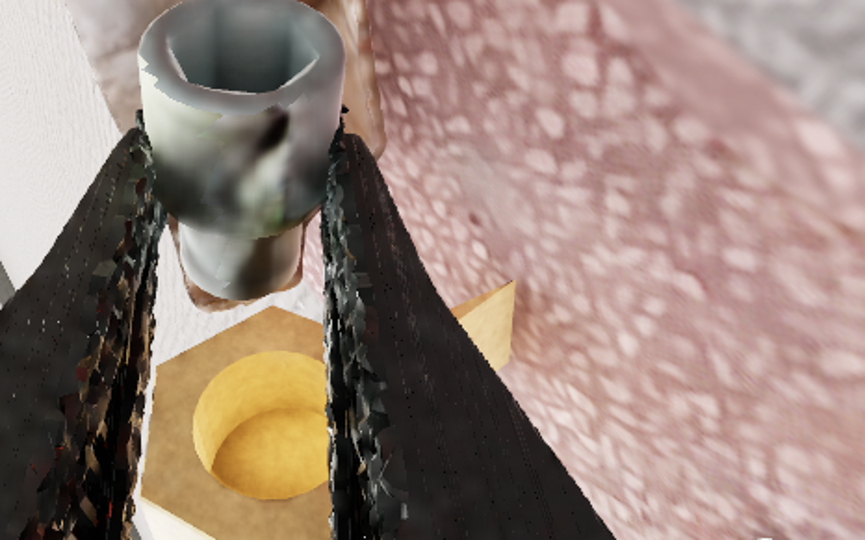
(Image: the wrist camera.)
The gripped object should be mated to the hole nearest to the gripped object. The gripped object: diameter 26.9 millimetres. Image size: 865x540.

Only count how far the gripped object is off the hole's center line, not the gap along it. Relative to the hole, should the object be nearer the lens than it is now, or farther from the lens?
Nearer

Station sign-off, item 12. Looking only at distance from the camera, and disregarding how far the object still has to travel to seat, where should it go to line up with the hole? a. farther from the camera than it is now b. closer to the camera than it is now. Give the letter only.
b

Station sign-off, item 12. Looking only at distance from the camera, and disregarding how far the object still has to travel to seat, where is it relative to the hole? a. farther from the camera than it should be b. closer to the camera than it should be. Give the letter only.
a

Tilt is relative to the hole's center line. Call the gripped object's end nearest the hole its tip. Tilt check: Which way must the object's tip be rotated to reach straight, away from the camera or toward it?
The tip must be rotated 7° toward the camera.

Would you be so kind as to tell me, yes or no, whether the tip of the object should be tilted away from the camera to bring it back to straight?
No

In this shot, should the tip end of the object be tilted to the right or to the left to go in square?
It should be tilted to the right.
